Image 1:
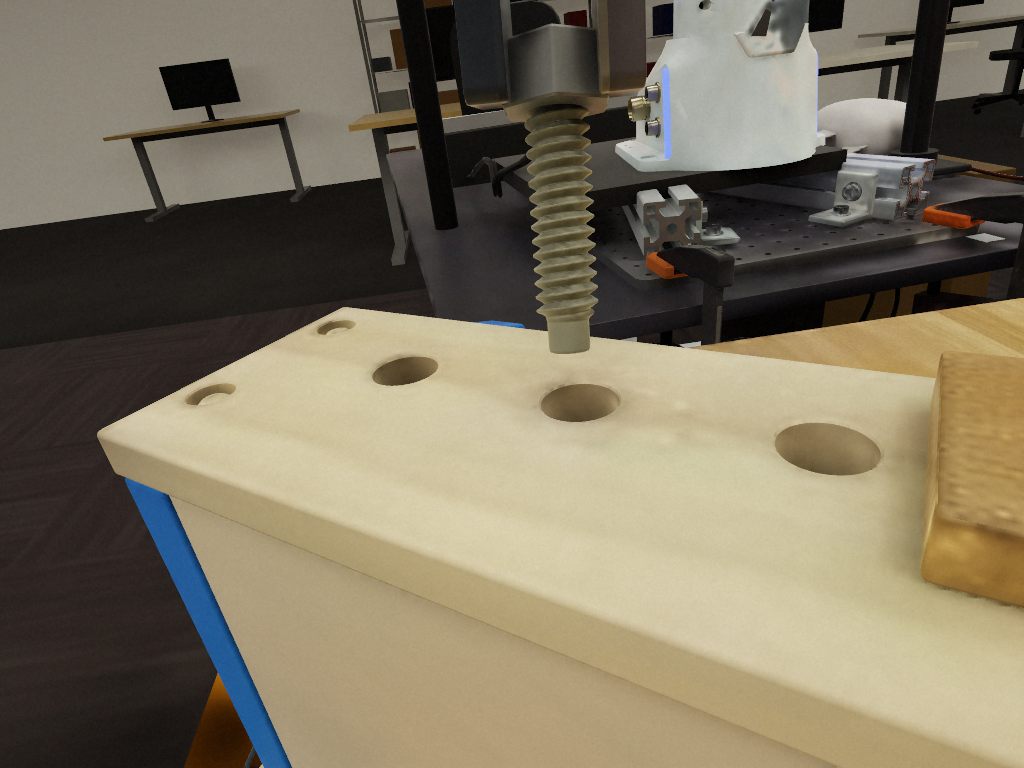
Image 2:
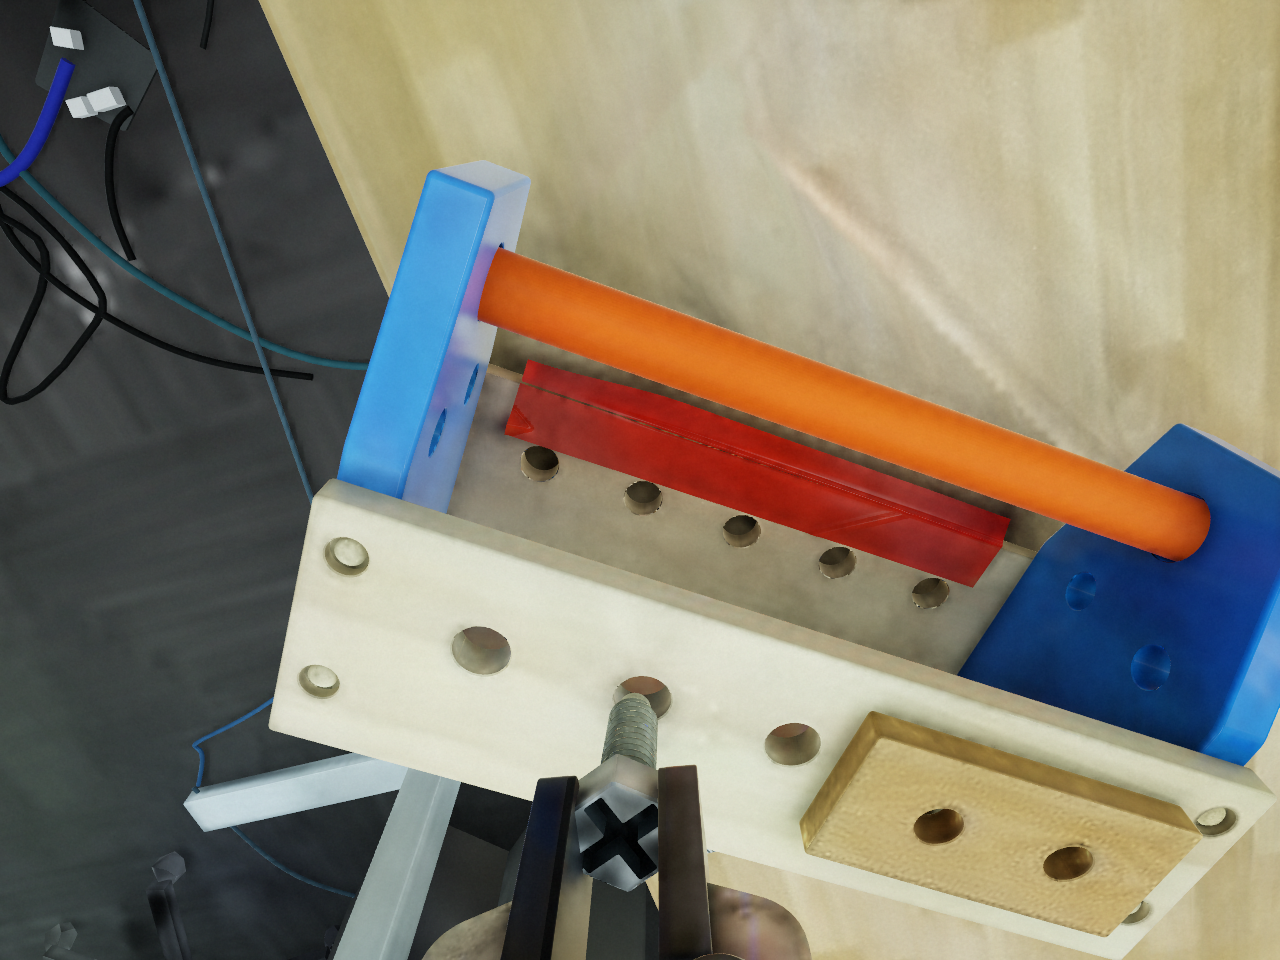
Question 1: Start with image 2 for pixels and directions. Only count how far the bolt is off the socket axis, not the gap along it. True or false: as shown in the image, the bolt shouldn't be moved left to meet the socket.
True

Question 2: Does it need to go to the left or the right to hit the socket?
right

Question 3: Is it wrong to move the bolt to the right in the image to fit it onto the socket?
No

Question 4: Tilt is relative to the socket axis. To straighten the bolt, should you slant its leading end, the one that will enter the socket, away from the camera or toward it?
toward

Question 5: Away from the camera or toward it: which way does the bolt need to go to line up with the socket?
away

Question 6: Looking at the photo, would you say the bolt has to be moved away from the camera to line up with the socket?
Yes

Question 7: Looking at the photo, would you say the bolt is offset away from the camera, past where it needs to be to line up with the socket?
No

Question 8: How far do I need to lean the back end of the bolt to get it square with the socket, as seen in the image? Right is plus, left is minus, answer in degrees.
2°

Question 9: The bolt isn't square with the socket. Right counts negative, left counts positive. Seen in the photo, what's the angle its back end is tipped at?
2°
